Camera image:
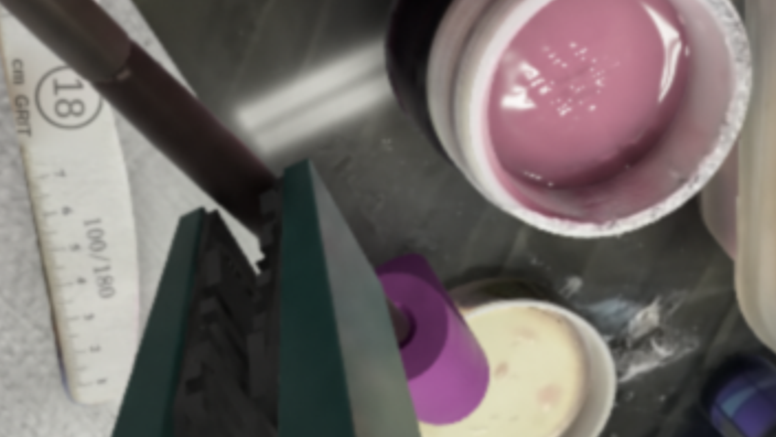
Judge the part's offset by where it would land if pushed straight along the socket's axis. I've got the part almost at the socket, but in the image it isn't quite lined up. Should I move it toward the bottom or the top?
top
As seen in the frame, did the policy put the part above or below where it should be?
Below
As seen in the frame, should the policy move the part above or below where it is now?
Above
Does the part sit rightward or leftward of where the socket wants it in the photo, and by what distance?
Rightward, 1.3 mm
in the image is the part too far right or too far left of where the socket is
too far right
